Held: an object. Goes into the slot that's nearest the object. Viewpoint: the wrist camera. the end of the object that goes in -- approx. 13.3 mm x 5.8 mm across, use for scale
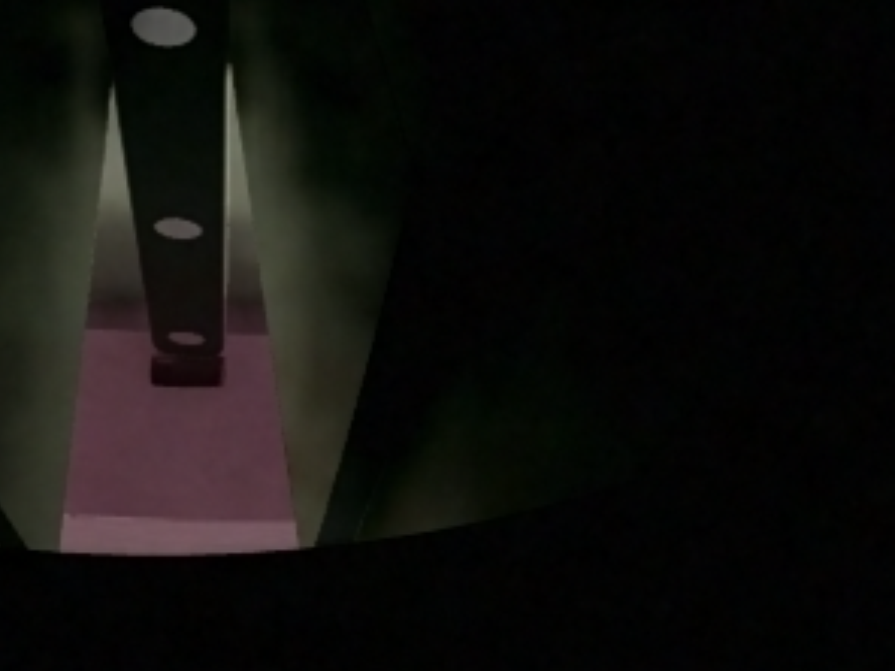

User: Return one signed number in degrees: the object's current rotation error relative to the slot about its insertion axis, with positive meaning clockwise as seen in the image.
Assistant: 5.6

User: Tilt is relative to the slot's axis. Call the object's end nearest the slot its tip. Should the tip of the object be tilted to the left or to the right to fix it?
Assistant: The tip should be tilted to the left.

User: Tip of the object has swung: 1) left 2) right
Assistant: 2

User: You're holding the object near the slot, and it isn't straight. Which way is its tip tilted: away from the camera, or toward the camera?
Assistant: away
